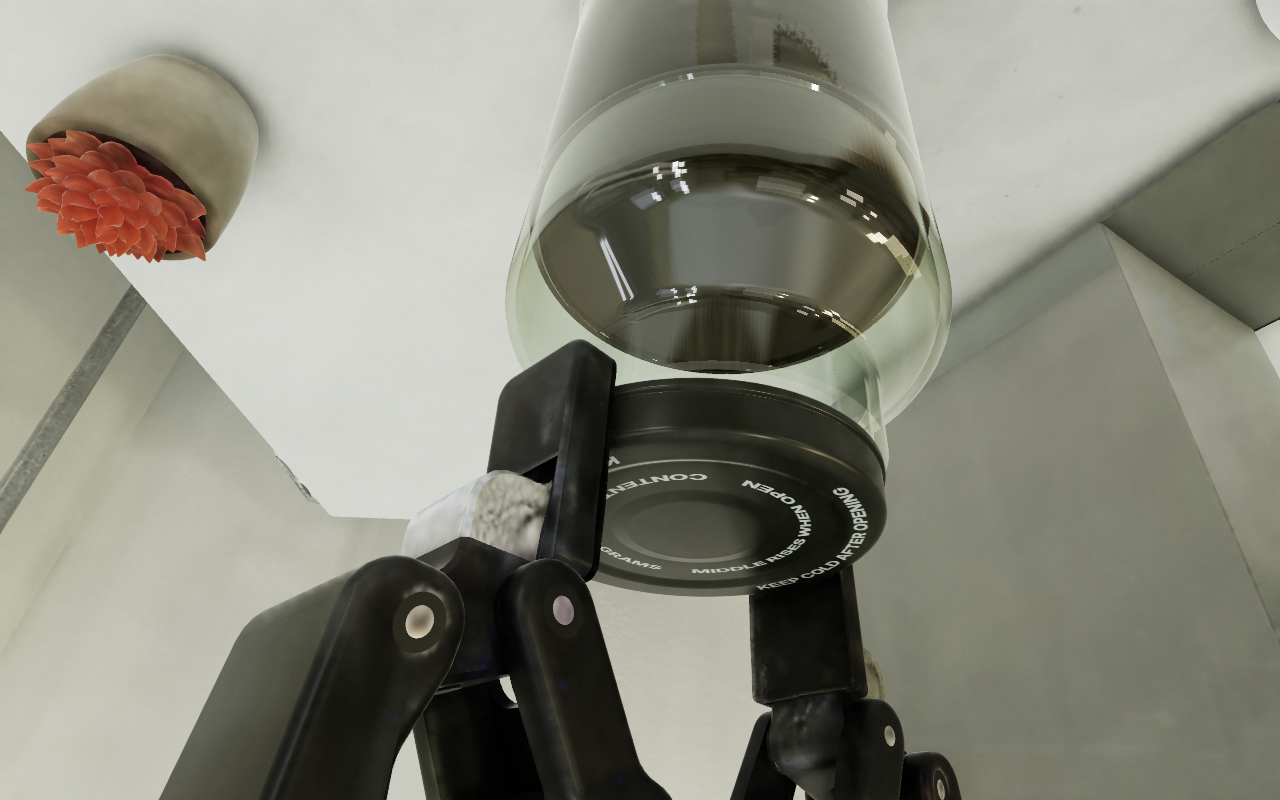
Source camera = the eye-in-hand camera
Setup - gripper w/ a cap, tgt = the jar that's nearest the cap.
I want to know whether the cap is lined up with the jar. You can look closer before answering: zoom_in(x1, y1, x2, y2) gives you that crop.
zoom_in(440, 140, 1070, 770)
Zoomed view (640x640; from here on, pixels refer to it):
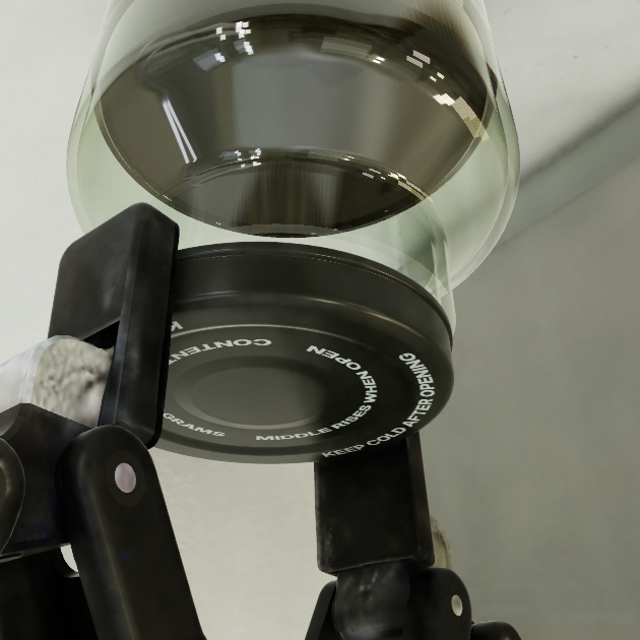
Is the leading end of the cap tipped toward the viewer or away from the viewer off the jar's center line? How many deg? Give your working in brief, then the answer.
Leading end at [258, 349]
10 mm back along its center line: [258, 400]
If it were straight, that would be at [256, 398]
The difference has a component of 1.2 px away from the viewer
At about 2.66 px/mm, that's 1.2 / 2.66 = 0.5 mm
Its back end leans asin(0.5 / 10) = 3° that way, so its leading end points toward the viewer
So: 3° toward
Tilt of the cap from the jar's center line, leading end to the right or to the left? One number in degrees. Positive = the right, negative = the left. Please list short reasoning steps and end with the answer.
Leading end at [258, 349]
10 mm back along its center line: [258, 400]
If it were straight, that would be at [256, 398]
The difference has a component of 2.0 px to the right
At about 5.74 px/mm, that's 2.0 / 5.74 = 0.3 mm
Its back end leans asin(0.3 / 10) = 2° that way, so its leading end points to the left
So: -2
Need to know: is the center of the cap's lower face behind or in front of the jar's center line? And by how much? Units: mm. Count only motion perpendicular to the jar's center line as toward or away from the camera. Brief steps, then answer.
Leading end at [258, 349], jar at [281, 331]
Gap along the axis ≈ 2.2 mm
Pushed straight on, it lands at [259, 339]
Its miss has a component of 8.4 px away from the viewer
Scale that way ≈ 2.92 px/mm
Offset = 8.4 / 2.92 = 2.9 mm
So: 2.9 mm behind
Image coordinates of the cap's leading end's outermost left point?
[76, 346]
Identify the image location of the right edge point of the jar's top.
[454, 339]
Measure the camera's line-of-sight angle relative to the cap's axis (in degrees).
62
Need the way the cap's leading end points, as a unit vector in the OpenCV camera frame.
[0.05, -0.82, 0.57]
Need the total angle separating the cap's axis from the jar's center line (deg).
3
